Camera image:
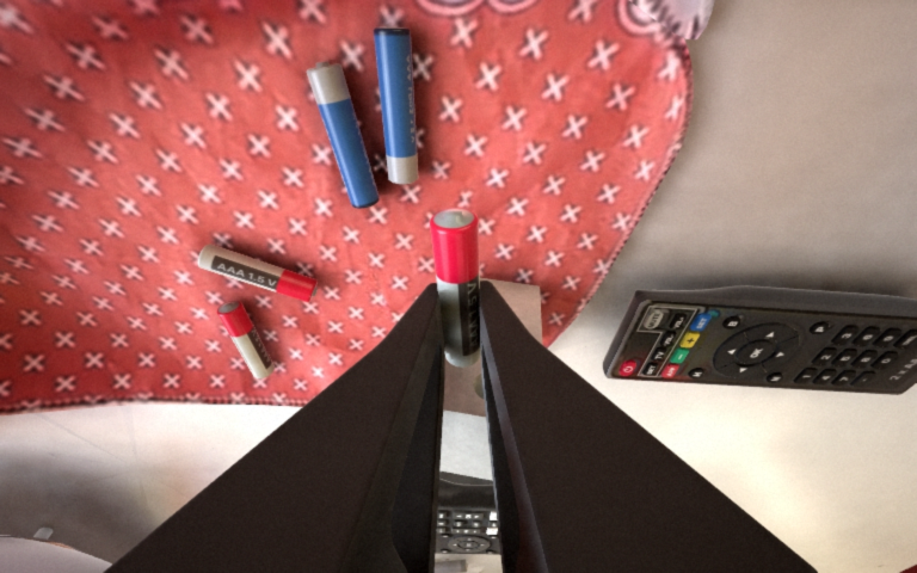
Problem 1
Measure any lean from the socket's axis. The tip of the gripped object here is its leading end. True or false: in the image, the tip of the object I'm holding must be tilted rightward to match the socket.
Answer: False
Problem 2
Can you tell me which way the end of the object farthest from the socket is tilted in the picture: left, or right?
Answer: Left
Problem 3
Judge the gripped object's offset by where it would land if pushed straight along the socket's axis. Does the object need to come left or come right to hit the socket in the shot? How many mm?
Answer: Right, 9.6 mm
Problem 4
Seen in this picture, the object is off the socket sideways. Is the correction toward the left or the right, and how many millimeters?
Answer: Toward the right, 9.6 mm
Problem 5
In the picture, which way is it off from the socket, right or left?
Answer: left
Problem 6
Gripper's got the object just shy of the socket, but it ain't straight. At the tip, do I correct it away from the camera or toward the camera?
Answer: Toward
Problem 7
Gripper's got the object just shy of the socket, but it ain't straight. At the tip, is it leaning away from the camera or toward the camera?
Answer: Away
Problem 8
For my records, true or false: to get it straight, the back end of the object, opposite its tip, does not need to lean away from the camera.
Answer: False
